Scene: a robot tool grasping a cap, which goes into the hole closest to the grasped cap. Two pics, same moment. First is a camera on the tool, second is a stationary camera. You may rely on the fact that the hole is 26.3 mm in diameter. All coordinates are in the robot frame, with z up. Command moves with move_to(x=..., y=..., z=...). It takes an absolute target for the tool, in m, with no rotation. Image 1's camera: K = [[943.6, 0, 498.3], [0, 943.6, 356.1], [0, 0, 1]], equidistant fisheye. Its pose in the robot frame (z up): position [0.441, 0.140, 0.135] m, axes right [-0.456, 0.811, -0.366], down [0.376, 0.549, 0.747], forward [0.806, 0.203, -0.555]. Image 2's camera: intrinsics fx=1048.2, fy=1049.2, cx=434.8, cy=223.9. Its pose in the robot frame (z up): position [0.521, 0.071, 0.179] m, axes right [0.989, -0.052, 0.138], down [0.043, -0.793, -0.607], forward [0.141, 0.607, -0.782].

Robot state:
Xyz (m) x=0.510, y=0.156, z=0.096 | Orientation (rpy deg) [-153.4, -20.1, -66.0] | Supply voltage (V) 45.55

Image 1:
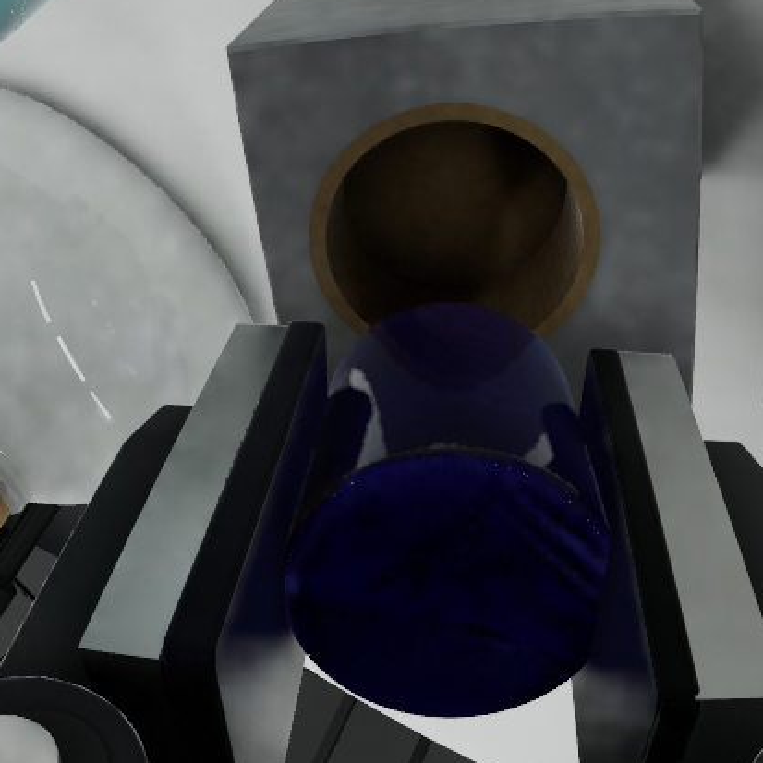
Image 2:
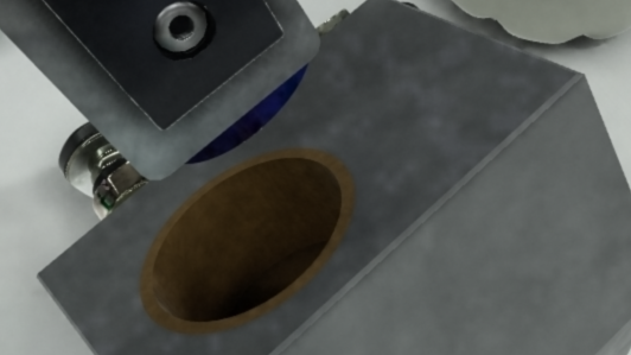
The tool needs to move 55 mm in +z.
move_to(x=0.510, y=0.156, z=0.151)

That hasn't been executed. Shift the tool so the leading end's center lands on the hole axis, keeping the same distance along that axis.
move_to(x=0.503, y=0.151, z=0.093)
